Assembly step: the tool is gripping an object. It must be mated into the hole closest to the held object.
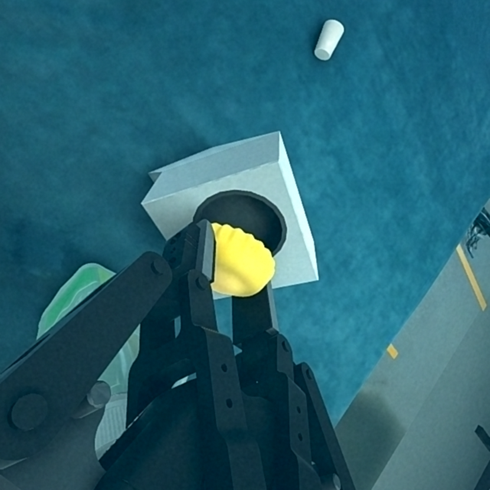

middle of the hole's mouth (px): [239, 231]
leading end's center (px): [234, 249]
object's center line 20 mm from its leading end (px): [218, 282]
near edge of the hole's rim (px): [245, 194]
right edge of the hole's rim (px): [281, 239]
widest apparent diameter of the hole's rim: 86 px
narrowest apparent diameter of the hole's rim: 67 px
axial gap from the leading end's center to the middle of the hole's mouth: 15.0 mm
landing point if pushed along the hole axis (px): [237, 231]

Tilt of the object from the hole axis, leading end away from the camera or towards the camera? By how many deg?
towards, 20°

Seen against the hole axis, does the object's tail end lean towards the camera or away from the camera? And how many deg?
away, 20°

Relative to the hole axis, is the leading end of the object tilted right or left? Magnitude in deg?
right, 13°

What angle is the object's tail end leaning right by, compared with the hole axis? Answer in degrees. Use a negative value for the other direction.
-13
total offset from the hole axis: 1.0 mm
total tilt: 24°
